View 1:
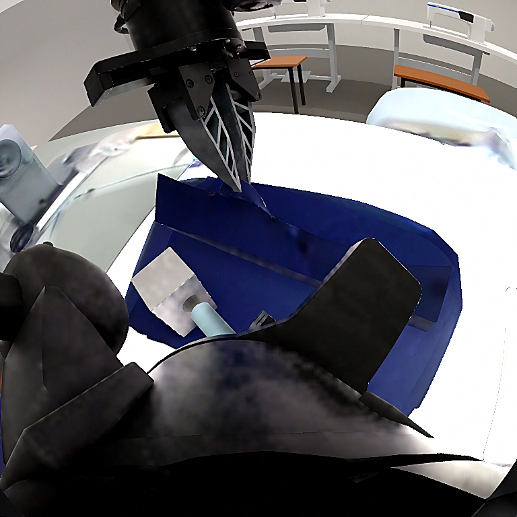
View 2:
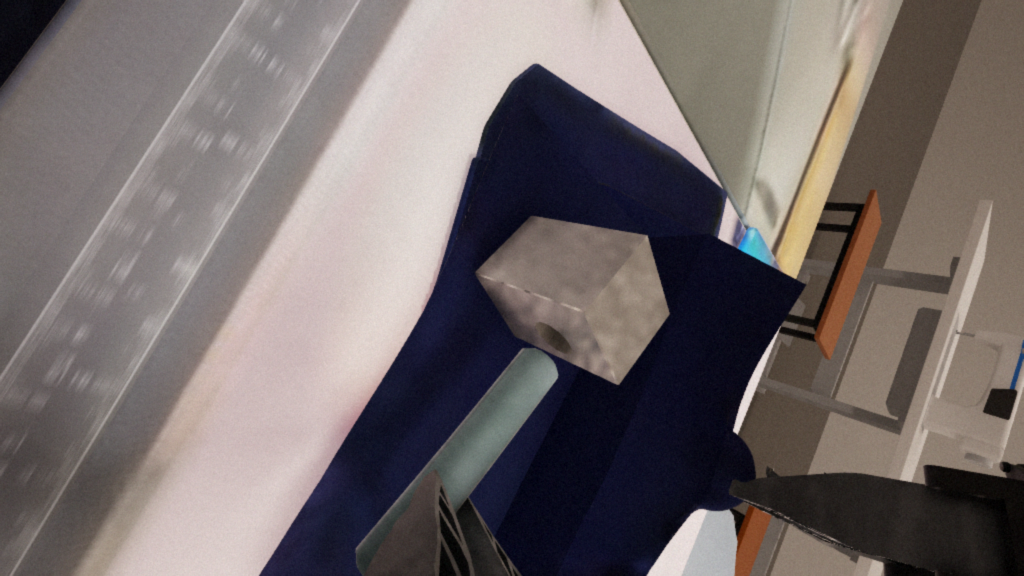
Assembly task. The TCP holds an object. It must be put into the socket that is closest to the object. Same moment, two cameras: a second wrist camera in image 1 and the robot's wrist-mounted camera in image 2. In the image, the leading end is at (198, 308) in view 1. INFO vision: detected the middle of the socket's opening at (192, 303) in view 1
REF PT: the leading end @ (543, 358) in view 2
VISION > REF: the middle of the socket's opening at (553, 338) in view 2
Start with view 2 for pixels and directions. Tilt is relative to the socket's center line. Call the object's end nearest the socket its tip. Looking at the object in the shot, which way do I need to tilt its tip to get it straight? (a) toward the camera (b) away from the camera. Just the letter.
a
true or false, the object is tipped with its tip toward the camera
false
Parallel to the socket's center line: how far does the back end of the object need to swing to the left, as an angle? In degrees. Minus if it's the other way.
0.8
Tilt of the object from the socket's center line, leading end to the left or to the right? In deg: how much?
Left, 0.8°
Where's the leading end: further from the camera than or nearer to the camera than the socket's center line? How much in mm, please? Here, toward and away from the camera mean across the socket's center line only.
Nearer, 0.8 mm
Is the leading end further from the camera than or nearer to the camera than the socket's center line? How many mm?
Nearer, 0.8 mm
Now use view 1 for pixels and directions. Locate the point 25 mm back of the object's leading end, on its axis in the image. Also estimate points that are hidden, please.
(216, 330)
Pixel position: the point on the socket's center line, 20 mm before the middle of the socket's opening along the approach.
(206, 319)
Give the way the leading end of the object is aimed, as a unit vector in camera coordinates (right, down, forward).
[-0.66, -0.53, 0.53]
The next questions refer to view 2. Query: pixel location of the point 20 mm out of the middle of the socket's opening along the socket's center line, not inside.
(522, 375)
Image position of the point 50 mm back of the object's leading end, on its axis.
(459, 464)
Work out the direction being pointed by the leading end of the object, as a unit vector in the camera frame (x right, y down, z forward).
[0.62, -0.68, 0.39]
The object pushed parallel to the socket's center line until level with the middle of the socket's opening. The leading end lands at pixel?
(558, 341)
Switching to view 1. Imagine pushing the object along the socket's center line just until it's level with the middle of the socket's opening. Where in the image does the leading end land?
(191, 301)
